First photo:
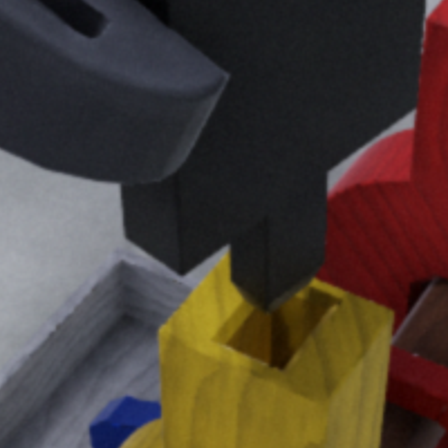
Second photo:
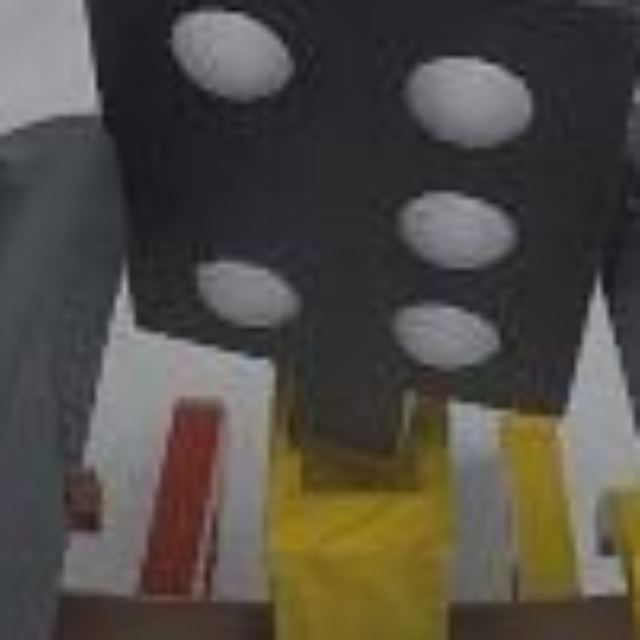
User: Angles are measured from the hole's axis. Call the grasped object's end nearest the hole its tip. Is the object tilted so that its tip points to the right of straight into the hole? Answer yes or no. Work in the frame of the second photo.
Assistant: no

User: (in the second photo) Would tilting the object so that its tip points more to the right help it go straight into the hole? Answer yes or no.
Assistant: yes

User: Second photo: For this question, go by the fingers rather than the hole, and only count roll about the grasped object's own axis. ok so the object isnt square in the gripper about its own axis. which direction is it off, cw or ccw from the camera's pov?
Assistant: cw

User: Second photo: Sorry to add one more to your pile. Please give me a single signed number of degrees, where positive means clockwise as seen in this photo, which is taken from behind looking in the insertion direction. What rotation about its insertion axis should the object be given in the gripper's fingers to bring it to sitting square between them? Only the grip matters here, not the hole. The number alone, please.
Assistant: -14.8

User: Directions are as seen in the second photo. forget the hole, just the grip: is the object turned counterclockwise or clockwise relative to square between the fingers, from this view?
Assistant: clockwise

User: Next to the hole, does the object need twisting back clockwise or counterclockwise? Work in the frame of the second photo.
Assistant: counterclockwise
